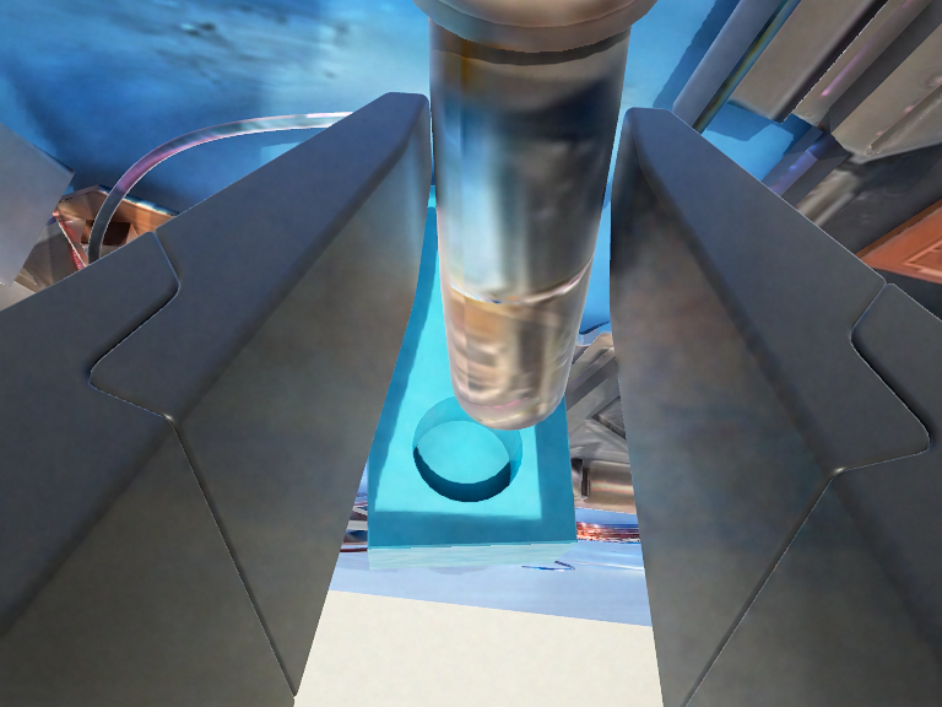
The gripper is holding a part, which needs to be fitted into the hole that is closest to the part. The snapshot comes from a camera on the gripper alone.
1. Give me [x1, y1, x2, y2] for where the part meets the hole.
[330, 120, 780, 570]
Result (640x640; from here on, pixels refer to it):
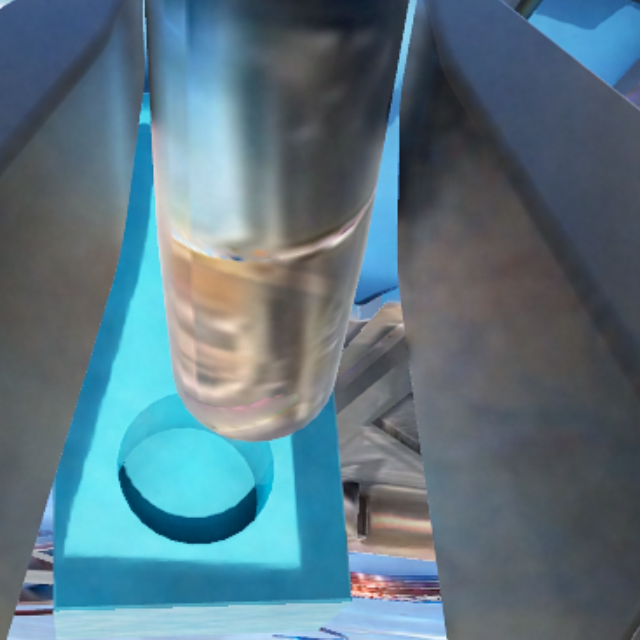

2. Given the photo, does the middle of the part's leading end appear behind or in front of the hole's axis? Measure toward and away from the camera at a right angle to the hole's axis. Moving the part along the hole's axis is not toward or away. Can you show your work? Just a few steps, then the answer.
Leading end at (253, 369), hole at (196, 466)
Gap along the axis ≈ 29.9 mm
Pushed straight in, it lands at (223, 448)
Its miss has a component of 26.2 px away from the viewer
Scale that way ≈ 7.62 px/mm
Offset = 26.2 / 7.62 = 3.4 mm
Final answer: behind

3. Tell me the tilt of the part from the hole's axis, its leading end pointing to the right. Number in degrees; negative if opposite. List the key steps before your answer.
Leading end at (253, 369)
50 mm back along its center line: (270, 87)
If it were straight, that would be at (347, 126)
The difference has a component of 85.5 px to the left
At about 14.48 px/mm, that's 85.5 / 14.48 = 5.9 mm
Its rear end leans asin(5.9 / 50) = 7° that way, so its leading end points to the right
Final answer: 7

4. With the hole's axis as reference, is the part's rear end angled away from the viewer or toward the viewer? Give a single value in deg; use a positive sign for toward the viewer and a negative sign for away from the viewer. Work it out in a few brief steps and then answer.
If it were straight, the part would be seen about 21° from end-on
It's seen about 23° from end-on
Its rear end leans 23 - 21 = 2° away from the viewer, so its leading end points toward the viewer
Final answer: -2
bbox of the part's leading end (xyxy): [172, 296, 335, 447]
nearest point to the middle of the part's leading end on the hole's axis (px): (220, 390)
